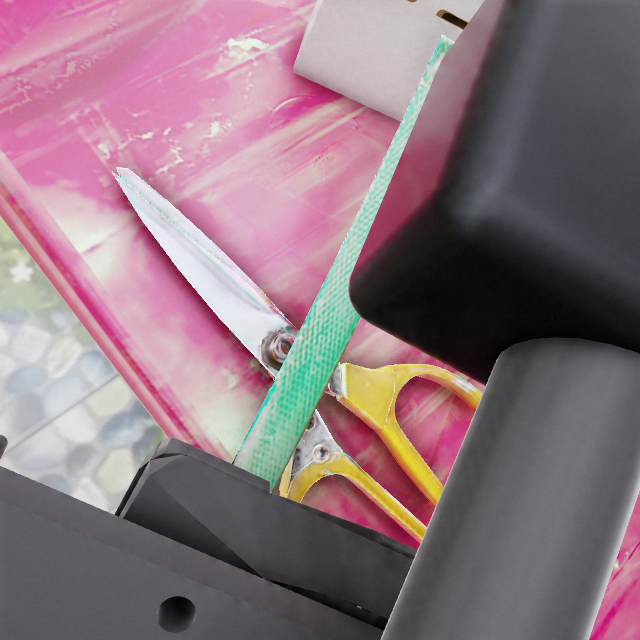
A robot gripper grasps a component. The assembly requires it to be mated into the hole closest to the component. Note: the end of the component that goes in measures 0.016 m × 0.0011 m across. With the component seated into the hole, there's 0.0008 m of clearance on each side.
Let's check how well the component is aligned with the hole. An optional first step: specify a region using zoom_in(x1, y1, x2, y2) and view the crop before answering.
zoom_in(430, 0, 530, 100)
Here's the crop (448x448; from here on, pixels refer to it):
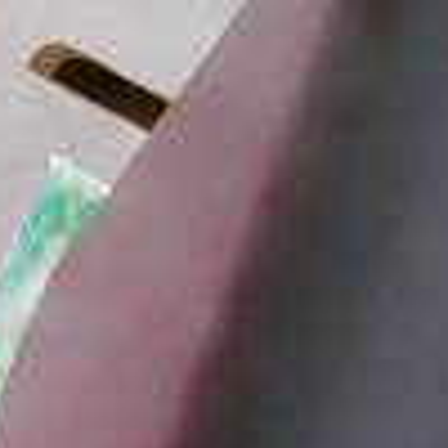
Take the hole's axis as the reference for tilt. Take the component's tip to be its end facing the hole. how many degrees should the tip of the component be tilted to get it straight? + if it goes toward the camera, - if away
-7°
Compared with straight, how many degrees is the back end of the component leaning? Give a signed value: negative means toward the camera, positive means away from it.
+7°
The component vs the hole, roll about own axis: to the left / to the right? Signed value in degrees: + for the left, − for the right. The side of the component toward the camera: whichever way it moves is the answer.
+3
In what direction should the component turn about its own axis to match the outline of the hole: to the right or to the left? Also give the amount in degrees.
3° right
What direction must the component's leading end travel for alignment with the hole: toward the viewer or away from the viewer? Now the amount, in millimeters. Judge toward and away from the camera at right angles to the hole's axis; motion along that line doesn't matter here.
0.0 mm
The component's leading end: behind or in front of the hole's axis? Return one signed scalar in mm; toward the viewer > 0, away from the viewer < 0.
0.0
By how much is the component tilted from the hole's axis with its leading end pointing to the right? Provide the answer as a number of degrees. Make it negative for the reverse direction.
+12
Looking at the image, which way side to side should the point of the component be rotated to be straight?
Left
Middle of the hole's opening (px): (163, 118)
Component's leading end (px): (140, 214)
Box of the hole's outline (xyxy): [49, 50, 275, 184]
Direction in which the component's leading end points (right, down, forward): [0.44, -0.89, 0.08]
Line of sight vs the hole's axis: 45°
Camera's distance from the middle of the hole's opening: 20.4 cm
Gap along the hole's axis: 8.7 mm
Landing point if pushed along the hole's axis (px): (163, 119)
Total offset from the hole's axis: 0.0 mm
